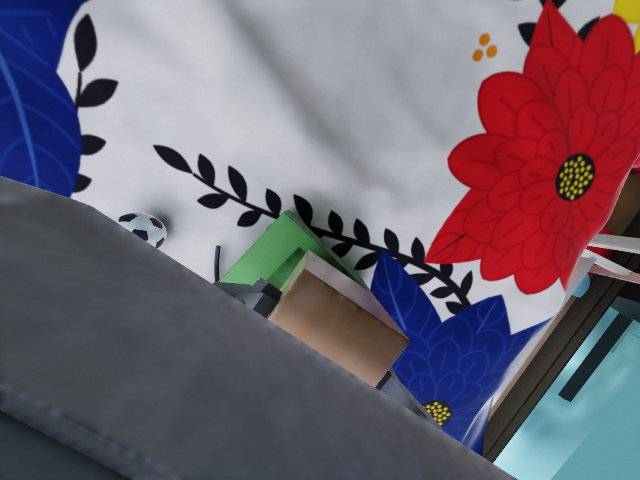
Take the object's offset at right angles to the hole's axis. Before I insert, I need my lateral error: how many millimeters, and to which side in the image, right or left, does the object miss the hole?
13.6 mm, right
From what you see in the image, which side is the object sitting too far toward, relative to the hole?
The right
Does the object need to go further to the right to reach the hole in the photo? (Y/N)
N
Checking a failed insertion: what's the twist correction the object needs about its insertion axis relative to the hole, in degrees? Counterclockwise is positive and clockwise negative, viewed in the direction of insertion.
-9°
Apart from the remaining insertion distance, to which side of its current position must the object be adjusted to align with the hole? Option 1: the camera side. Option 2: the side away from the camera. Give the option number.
2
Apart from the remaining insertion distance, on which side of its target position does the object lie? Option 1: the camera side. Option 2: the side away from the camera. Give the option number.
1
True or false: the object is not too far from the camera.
True
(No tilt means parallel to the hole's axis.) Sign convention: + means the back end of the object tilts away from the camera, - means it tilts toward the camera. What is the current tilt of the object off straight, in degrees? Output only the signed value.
-5
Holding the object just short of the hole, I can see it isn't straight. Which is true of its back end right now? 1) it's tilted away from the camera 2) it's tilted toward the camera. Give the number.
2
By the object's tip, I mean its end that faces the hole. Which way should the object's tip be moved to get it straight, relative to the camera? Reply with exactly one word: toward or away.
toward
